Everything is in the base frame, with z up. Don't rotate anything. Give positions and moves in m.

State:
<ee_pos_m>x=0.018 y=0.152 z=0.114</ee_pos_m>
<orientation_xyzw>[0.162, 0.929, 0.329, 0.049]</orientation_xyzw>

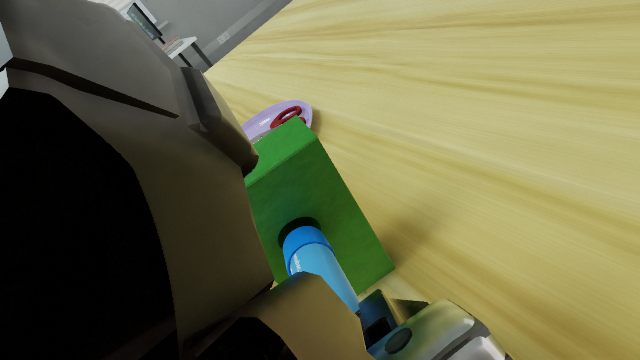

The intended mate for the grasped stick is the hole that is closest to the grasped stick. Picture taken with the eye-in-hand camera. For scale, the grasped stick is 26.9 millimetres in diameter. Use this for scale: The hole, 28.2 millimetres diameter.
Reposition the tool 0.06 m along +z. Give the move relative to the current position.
x=0.000 y=0.000 z=0.060
